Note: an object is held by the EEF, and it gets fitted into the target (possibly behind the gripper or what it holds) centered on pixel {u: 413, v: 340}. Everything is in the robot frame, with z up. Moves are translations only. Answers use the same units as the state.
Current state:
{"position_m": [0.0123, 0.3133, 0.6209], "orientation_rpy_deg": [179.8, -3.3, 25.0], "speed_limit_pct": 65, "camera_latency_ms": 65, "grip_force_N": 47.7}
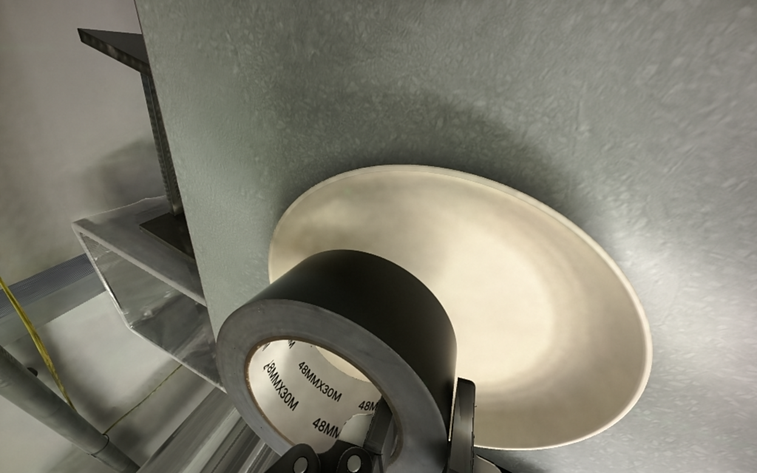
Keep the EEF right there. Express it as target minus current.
[0.0000, 0.0000, 0.0000]
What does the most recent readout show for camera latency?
65 ms
